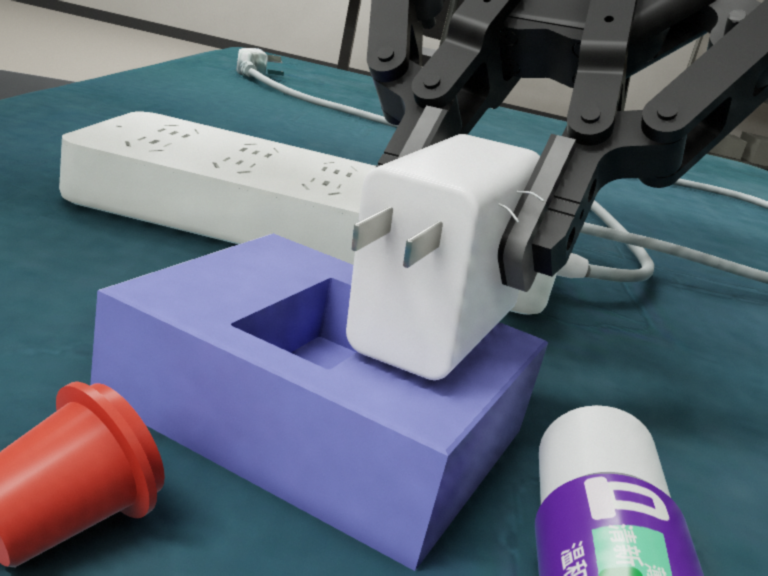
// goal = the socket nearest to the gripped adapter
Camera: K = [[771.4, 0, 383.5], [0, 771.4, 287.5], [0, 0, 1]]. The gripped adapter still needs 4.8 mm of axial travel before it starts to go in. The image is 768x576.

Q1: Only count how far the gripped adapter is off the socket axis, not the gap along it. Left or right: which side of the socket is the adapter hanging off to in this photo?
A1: right

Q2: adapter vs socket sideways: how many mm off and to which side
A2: 29.3 mm, right

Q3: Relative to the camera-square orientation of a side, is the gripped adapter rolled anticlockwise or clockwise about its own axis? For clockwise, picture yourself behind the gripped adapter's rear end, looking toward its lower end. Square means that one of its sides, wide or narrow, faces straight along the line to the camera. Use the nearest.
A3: Clockwise

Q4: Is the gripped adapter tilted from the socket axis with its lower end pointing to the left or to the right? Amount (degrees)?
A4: 5 degrees right

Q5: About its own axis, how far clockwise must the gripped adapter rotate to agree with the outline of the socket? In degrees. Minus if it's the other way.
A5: 0

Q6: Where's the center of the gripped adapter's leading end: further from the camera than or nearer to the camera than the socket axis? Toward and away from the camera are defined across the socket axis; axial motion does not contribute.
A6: Nearer

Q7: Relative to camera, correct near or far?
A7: Far

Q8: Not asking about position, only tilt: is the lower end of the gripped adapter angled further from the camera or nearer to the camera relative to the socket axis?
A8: Further
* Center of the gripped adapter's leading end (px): (434, 330)
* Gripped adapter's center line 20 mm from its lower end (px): (445, 265)
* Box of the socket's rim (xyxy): [228, 277, 417, 370]
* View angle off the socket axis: 65 degrees
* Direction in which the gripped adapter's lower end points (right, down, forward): [-0.12, 0.90, 0.42]
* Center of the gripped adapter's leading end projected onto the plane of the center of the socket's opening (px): (430, 345)
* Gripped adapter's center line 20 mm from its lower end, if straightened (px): (451, 264)
